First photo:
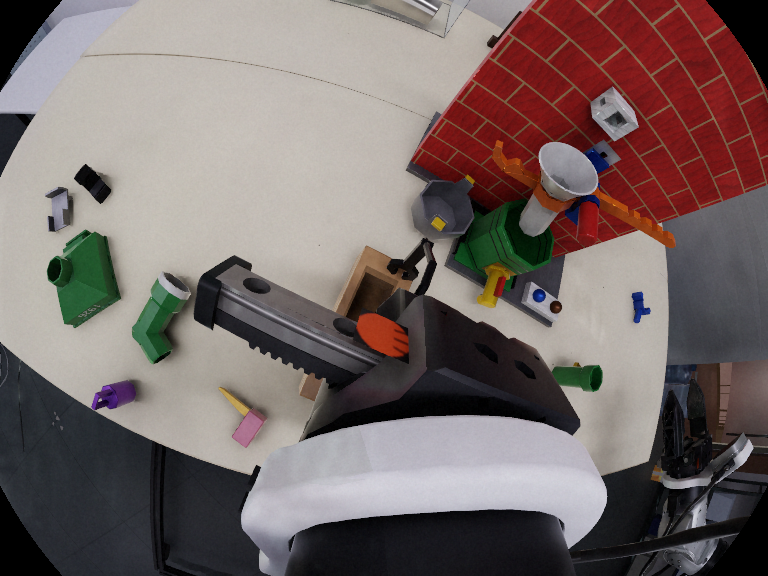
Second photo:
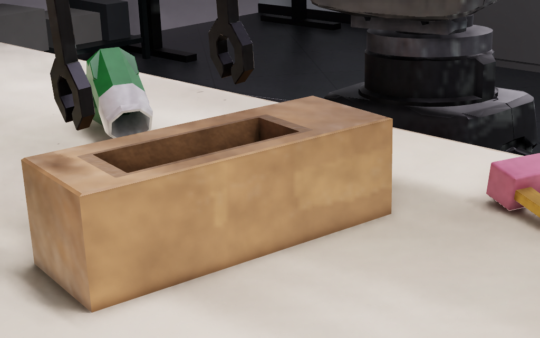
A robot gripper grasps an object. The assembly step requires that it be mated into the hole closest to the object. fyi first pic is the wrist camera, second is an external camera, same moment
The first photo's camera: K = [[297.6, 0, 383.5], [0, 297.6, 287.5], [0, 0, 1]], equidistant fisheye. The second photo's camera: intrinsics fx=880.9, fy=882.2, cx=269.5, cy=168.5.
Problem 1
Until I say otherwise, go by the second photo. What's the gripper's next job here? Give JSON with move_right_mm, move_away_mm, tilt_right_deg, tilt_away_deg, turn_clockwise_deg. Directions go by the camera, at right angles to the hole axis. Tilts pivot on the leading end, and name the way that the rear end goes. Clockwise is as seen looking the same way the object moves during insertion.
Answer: {"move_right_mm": 12.0, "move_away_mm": -2.5, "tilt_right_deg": 2, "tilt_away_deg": 7, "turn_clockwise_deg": -1}
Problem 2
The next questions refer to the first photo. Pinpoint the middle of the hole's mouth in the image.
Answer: (362, 318)
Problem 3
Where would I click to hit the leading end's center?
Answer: (383, 310)
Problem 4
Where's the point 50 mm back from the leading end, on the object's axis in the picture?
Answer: (406, 292)
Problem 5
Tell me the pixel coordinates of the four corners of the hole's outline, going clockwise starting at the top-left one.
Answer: (365, 271), (394, 285), (360, 367), (329, 353)
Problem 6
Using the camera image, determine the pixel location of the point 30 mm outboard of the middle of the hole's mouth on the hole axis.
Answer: (373, 316)
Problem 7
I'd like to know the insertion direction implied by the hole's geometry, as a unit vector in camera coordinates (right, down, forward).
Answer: [-0.29, 0.15, 0.95]
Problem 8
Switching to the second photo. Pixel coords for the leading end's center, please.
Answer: (159, 101)
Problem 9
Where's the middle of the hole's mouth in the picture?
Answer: (199, 142)
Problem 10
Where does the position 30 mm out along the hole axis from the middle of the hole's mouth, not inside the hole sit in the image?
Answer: (193, 52)
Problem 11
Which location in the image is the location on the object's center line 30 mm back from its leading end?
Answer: (148, 10)
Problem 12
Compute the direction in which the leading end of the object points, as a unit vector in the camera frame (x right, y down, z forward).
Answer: [0.06, 0.90, 0.43]
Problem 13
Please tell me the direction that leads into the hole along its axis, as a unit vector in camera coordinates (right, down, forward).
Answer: [0.03, 0.95, 0.32]
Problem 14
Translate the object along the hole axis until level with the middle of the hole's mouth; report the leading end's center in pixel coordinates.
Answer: (162, 142)
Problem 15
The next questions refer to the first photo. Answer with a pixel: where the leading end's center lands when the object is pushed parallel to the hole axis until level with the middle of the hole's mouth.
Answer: (377, 311)
